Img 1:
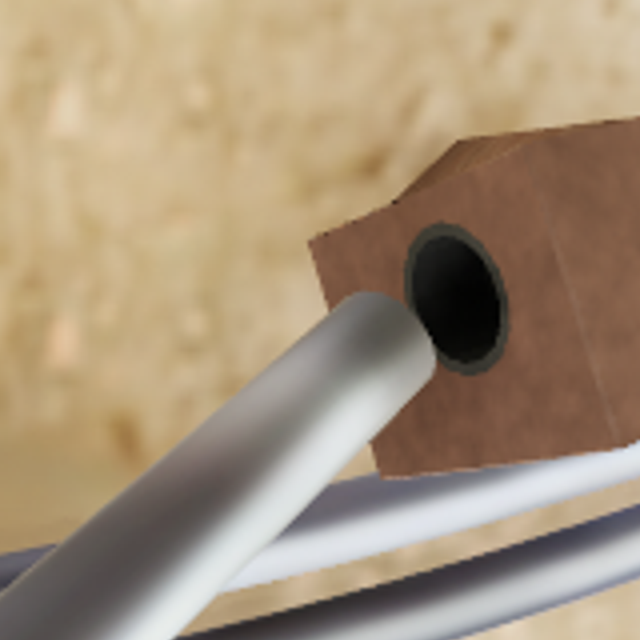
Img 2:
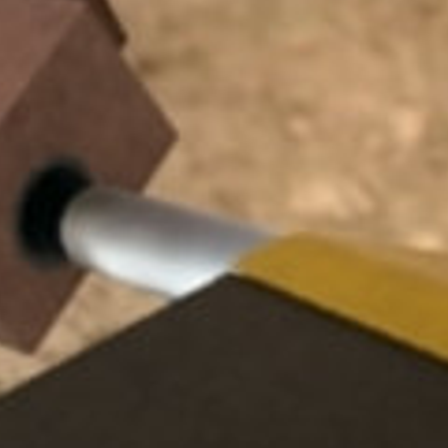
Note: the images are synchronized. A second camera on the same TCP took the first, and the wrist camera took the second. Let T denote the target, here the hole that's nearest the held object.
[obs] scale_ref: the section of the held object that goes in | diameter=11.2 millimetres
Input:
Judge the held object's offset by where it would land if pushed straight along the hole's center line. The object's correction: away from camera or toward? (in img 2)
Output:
Away from the camera.
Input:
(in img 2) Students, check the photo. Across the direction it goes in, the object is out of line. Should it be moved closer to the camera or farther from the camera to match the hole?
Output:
Farther
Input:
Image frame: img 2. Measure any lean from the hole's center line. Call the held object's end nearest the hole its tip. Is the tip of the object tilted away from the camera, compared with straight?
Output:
Yes
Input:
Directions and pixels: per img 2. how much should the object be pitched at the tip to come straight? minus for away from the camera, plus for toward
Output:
+21°
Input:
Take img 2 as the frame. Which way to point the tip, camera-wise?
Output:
Toward the camera.
